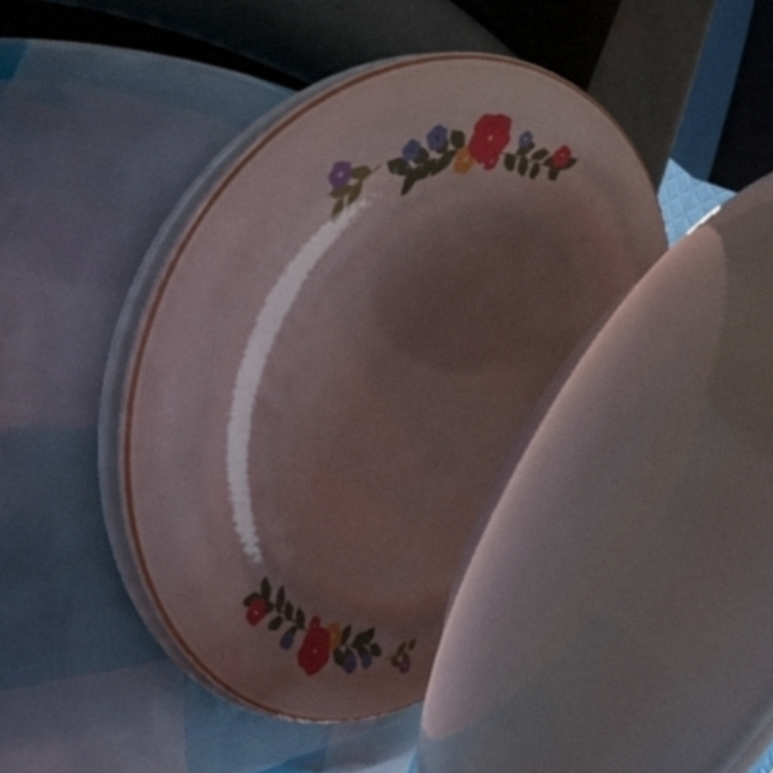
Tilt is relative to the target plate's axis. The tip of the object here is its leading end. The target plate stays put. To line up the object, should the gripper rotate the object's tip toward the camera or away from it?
Rotate the tip 9° away from the camera.
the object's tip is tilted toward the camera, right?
yes
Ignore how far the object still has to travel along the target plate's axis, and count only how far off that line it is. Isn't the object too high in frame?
Yes
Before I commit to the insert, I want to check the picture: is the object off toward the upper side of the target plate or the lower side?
It's off toward the upper side in the picture.
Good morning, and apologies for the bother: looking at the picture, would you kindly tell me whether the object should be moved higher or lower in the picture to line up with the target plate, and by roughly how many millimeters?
Lower, by 1 mm
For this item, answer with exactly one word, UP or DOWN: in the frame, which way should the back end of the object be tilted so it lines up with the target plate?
UP
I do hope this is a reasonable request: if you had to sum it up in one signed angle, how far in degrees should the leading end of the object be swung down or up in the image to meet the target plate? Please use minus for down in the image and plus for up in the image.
-4°
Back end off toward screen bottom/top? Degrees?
Toward screen bottom, 4°
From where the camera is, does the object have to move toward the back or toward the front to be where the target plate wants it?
front
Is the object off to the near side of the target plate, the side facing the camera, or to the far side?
far
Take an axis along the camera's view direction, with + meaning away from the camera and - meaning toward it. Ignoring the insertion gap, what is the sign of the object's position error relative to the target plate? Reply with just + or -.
+
